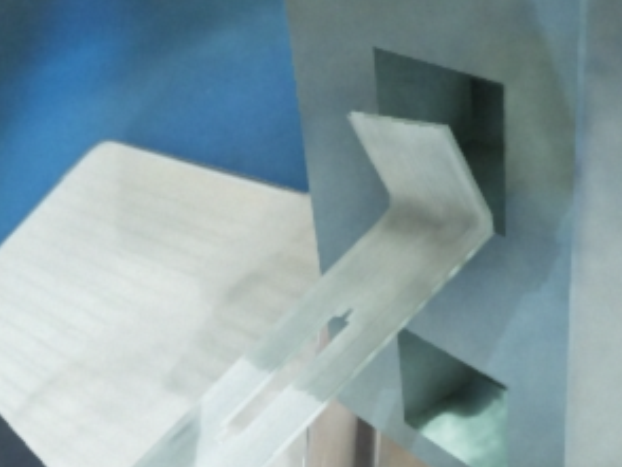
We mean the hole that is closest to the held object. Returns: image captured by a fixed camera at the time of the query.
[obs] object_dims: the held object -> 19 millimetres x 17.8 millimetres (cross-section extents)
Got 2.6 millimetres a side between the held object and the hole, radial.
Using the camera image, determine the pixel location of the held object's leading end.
[422, 168]
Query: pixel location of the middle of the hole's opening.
[437, 140]
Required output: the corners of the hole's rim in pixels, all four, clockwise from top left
[372, 46], [504, 84], [505, 237], [384, 185]
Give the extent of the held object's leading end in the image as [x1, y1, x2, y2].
[349, 111, 499, 228]
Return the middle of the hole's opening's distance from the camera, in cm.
15.5 cm
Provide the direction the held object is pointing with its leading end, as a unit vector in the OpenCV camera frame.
[0.71, -0.69, 0.16]
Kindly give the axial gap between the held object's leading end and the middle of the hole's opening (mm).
7.5
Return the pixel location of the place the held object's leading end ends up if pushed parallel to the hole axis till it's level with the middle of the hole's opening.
[462, 146]
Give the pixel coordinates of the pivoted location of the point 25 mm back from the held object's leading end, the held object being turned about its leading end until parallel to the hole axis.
[276, 246]
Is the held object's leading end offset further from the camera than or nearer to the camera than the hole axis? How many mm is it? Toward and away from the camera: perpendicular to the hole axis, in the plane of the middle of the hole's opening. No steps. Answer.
4.1 mm nearer
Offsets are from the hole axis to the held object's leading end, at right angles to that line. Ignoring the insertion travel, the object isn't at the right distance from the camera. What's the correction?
Move it farther from the camera.
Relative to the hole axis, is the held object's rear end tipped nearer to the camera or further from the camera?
Further
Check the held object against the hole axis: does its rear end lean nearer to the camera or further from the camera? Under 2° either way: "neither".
Further
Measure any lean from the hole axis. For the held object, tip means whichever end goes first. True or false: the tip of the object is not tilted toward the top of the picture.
False
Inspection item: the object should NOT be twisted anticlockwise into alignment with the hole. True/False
True
